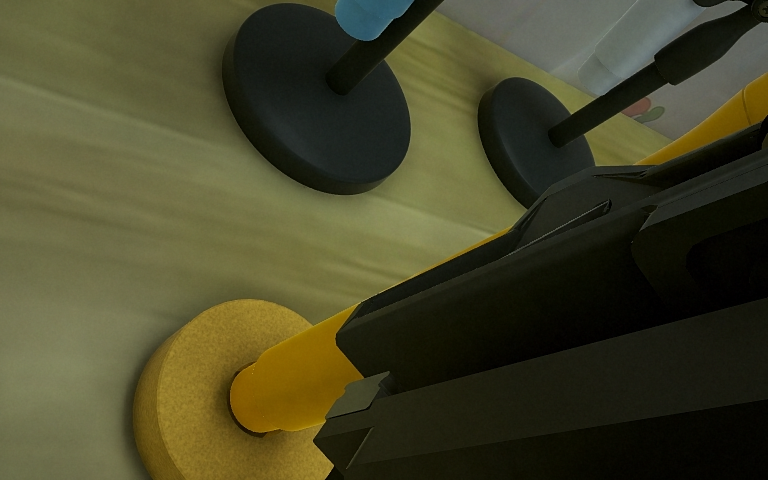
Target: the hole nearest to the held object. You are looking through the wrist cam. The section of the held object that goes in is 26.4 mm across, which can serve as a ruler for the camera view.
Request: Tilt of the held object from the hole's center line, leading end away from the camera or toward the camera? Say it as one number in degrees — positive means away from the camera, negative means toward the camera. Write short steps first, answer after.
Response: If it were straight, the held object would be seen about 29° from end-on
It's seen about 36° from end-on
Its tail end leans 36 - 29 = 7° away from the camera, so its leading end points toward the camera
Answer: -7

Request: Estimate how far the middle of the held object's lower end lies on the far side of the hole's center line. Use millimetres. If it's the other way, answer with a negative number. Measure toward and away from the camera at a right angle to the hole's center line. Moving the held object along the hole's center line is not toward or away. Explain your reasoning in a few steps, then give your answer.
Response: Leading end at (257, 399), hole at (262, 398)
Gap along the axis ≈ 4.8 mm
Pushed straight in, it lands at (251, 401)
Its miss has a component of 11.0 px toward the camera
Scale that way ≈ 2.41 px/mm
Offset = 11.0 / 2.41 = 4.6 mm
Answer: -4.6

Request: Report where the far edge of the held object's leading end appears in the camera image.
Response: (281, 388)

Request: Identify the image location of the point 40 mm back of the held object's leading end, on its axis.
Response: (325, 372)

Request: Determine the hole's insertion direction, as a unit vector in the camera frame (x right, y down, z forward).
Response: [-0.59, 0.38, 0.71]

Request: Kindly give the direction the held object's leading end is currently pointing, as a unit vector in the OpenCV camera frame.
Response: [-0.69, 0.38, 0.62]
